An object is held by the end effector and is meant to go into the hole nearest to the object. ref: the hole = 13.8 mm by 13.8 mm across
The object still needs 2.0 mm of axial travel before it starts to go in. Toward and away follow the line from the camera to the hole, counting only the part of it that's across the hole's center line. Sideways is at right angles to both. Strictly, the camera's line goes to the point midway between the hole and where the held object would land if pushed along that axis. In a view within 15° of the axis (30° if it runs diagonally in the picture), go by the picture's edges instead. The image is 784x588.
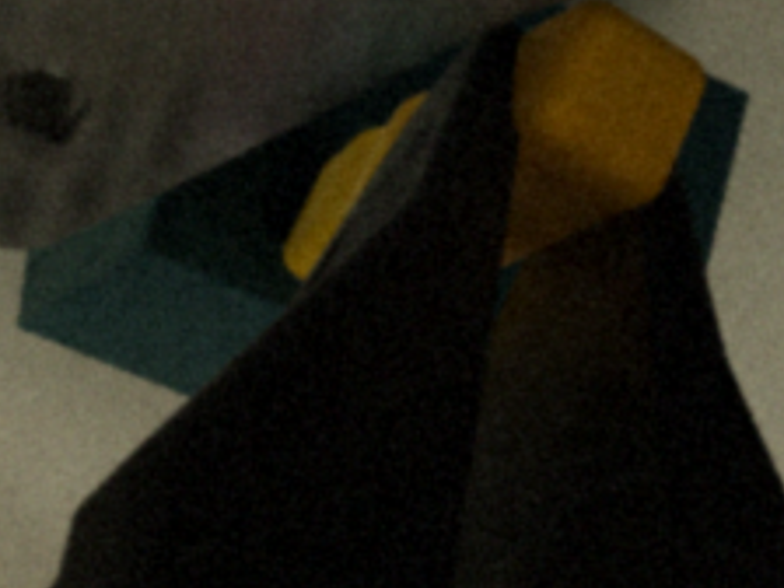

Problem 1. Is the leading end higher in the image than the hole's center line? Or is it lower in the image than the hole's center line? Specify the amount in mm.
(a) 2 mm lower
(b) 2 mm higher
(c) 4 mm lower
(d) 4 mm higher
c
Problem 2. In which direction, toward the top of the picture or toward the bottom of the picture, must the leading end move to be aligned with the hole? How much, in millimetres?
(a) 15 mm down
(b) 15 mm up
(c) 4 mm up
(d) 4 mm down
c
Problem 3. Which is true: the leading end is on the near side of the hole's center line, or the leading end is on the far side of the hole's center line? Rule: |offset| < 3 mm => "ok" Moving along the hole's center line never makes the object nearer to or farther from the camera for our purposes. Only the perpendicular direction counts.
Near side
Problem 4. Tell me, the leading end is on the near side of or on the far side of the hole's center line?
Near side
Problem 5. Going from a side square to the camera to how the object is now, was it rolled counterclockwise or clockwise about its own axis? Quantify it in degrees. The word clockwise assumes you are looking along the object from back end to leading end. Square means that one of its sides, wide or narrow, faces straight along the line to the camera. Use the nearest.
Counterclockwise, 33.2 deg
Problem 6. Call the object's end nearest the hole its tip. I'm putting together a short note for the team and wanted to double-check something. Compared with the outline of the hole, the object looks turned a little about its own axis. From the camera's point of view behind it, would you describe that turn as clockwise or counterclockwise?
Clockwise
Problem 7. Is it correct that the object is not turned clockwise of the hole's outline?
No
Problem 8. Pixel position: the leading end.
(345, 243)
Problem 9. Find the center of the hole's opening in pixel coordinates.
(345, 186)
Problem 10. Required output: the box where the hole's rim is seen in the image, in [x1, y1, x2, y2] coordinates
[255, 89, 431, 285]
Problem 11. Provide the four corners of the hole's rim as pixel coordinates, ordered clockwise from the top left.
(300, 89), (431, 148), (390, 285), (255, 226)
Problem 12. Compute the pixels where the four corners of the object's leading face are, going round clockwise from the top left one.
(322, 160), (418, 220), (368, 327), (269, 267)
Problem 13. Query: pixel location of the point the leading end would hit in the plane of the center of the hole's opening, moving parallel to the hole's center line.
(336, 248)
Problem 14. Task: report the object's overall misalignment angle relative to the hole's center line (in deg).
0.3 deg
